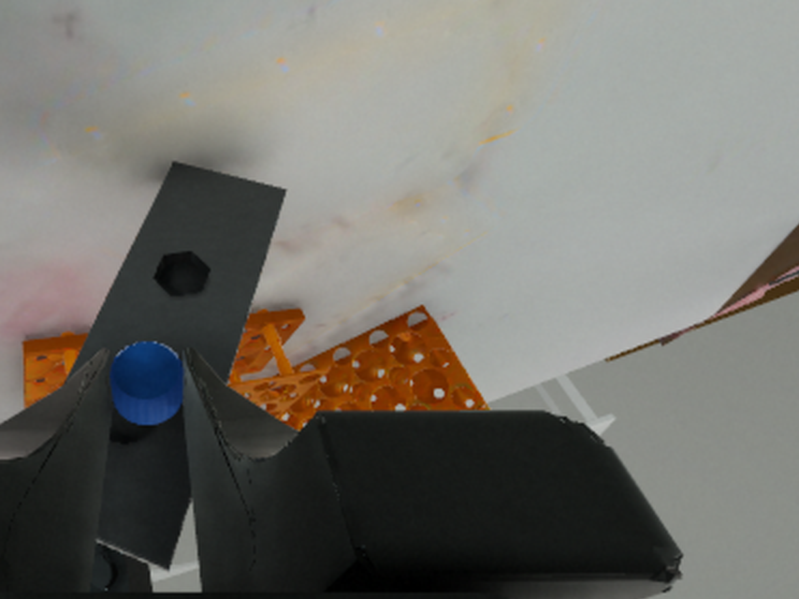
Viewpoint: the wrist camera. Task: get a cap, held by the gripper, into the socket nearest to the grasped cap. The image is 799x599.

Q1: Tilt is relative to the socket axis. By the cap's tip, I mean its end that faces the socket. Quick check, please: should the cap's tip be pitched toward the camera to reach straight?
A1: No
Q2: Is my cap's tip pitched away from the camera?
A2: No.
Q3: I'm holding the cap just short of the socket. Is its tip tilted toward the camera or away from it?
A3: Toward the camera.
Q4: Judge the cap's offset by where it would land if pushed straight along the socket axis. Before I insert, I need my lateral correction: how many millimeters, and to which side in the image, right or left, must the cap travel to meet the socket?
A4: 7.7 mm, left
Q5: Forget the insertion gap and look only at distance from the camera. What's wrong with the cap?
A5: Too close to the camera.
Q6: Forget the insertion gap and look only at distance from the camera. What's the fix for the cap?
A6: Move it away from the camera.
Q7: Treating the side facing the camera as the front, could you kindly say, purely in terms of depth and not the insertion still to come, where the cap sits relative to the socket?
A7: In front of it
